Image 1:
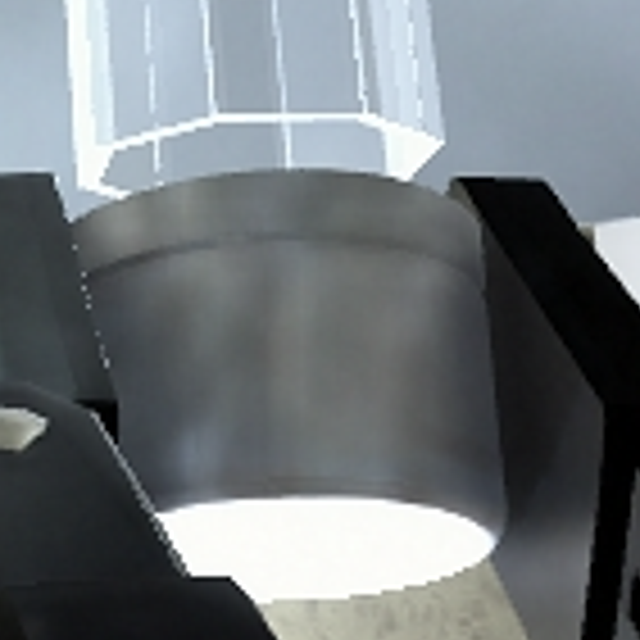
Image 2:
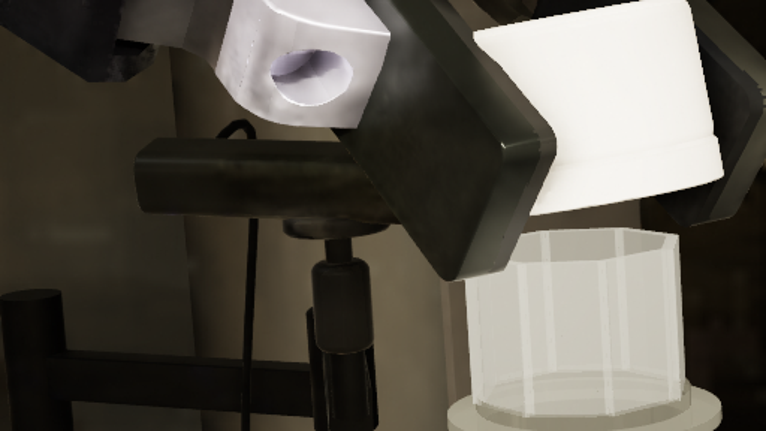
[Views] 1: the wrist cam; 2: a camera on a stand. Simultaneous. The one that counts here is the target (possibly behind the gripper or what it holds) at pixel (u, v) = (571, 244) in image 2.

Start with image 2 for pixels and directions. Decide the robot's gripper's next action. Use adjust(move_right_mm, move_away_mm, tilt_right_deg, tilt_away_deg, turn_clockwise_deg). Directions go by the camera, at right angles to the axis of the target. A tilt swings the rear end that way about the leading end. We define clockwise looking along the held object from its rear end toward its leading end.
adjust(-2.4, 2.5, 7, -6, 0)
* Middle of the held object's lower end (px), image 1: (257, 254)
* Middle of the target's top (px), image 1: (255, 165)
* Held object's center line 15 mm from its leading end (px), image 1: (275, 457)
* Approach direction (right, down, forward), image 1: [-0.03, -0.94, 0.35]
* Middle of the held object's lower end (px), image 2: (589, 199)
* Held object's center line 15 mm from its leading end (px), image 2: (568, 73)
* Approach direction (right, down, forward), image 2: [0.07, 0.99, 0.15]
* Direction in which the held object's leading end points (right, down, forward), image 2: [0.17, 0.98, 0.04]
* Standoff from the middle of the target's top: 6 mm
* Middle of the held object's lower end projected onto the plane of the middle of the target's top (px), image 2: (592, 247)
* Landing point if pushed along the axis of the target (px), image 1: (251, 178)
